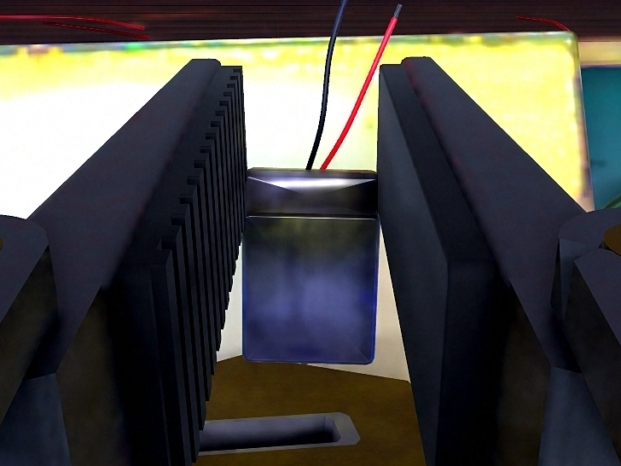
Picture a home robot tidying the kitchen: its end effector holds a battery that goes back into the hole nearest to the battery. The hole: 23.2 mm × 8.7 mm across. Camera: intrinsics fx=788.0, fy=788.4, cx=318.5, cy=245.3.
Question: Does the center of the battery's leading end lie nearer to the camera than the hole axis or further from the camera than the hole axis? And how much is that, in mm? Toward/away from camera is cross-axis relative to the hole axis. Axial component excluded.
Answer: 4 mm further

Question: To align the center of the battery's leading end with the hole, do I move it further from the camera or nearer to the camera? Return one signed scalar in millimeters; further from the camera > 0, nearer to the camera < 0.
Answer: -4

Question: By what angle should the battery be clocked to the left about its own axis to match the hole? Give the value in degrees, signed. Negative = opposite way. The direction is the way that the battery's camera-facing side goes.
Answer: -11

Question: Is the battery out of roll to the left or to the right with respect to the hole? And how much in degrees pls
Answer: 11 deg left

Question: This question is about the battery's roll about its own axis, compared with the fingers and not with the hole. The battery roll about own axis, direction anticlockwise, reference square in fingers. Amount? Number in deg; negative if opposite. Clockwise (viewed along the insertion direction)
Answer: -1

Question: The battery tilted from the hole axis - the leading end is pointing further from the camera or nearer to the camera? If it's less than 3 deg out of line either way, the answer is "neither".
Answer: neither

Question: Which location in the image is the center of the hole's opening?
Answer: (261, 433)

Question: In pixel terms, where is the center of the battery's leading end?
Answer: (308, 358)

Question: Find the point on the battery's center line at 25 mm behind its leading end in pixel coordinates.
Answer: (311, 197)

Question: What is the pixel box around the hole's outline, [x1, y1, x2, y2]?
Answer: [183, 415, 343, 452]

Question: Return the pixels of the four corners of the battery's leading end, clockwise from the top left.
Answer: (245, 349), (372, 353), (374, 367), (241, 363)

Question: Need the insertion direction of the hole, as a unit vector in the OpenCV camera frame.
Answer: [-0.02, 0.97, 0.24]

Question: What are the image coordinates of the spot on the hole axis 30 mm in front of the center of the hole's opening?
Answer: (263, 240)

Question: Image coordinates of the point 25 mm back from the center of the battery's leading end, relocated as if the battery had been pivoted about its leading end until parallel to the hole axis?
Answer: (311, 197)

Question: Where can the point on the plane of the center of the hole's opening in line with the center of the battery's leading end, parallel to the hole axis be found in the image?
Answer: (307, 422)

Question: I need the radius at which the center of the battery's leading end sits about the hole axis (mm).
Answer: 8
